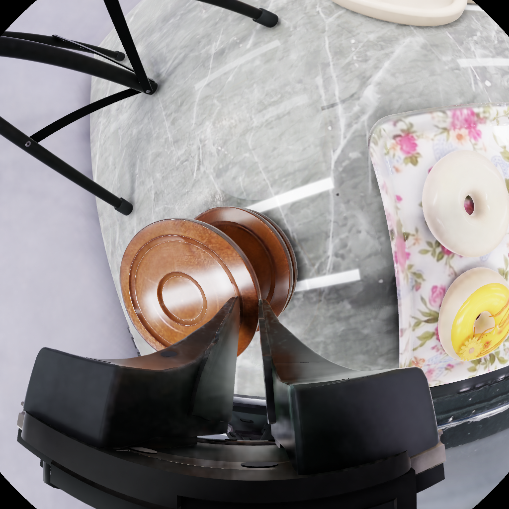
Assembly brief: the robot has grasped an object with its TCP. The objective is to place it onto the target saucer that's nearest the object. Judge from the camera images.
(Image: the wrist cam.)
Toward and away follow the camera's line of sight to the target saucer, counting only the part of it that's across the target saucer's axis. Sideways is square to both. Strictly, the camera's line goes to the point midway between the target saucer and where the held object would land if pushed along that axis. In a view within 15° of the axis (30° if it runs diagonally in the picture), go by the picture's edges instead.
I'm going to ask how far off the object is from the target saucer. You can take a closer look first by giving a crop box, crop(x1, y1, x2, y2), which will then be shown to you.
crop(90, 180, 340, 430)
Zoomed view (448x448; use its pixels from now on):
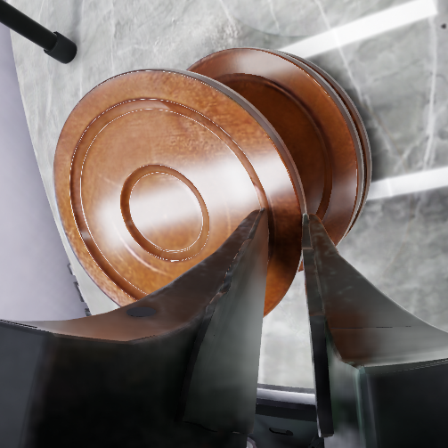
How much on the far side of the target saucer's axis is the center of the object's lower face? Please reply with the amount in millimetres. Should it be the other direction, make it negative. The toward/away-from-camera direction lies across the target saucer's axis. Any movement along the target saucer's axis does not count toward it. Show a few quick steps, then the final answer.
Leading end at [172, 207], target saucer at [242, 169]
Gap along the axis ≈ 41.2 mm
Pushed straight on, it lands at [227, 180]
Its miss has a component of 17.8 px away from the camera
Scale that way ≈ 1.67 px/mm
Offset = 17.8 / 1.67 = 10.7 mm
Answer: +10.7
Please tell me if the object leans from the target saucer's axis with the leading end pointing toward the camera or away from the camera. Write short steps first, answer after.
Leading end at [172, 207]
10 mm back along its center line: [160, 216]
If it were straight, that would be at [155, 215]
The difference has a component of 3.3 px toward the camera
At about 1.66 px/mm, that's 3.3 / 1.66 = 2.0 mm
Its rear end leans asin(2.0 / 10) = 12° that way, so its leading end points away from the camera
Answer: away
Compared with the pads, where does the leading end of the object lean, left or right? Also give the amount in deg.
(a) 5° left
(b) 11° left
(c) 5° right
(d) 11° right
d
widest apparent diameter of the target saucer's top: 237 px
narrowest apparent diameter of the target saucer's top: 195 px
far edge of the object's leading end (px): [90, 247]
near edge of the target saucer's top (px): [345, 119]
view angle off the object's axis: 36°
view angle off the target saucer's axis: 36°
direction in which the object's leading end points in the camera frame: [0.21, -0.19, 0.96]
